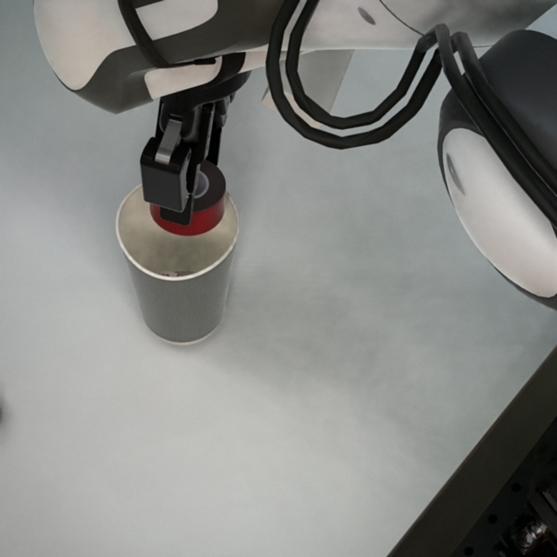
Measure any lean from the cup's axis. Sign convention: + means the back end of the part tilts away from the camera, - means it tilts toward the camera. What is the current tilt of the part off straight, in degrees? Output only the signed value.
+10.5

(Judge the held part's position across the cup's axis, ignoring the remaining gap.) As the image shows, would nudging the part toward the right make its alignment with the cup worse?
Yes

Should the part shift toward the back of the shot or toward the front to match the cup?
Toward the front

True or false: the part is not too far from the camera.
False

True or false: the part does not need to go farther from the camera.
True

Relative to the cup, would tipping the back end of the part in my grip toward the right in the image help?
No

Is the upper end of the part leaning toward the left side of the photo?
No
